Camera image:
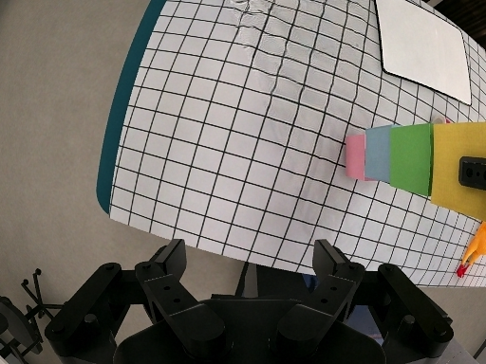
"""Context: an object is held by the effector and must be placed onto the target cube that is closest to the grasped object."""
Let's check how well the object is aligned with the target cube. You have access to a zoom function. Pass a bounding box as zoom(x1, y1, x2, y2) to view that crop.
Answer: zoom(326, 100, 486, 260)
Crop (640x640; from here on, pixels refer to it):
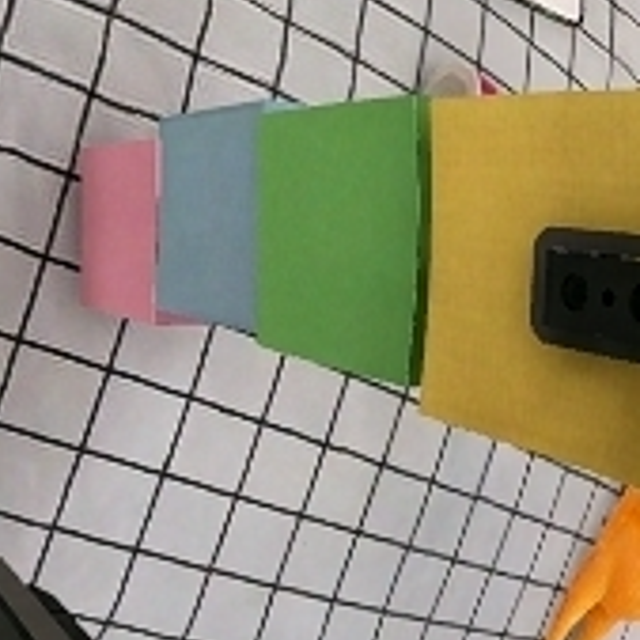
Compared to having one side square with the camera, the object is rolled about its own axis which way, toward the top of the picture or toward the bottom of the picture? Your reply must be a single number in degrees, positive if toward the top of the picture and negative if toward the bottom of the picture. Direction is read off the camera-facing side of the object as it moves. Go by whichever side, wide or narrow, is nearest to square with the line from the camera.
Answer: -4
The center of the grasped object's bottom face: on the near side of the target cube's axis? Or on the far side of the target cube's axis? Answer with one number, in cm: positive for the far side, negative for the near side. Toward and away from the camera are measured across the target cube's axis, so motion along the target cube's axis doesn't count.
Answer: -0.70
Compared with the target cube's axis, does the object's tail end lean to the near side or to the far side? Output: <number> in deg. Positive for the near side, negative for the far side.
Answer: -5
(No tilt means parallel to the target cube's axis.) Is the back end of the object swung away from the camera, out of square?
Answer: Yes
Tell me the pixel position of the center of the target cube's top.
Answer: (503, 245)
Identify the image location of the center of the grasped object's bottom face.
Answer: (508, 258)
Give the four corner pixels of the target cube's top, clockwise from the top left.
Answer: (414, 91), (573, 120), (564, 377), (406, 390)
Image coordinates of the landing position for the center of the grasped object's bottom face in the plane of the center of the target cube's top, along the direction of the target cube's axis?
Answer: (487, 256)
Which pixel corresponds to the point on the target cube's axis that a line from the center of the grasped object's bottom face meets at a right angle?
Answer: (524, 247)
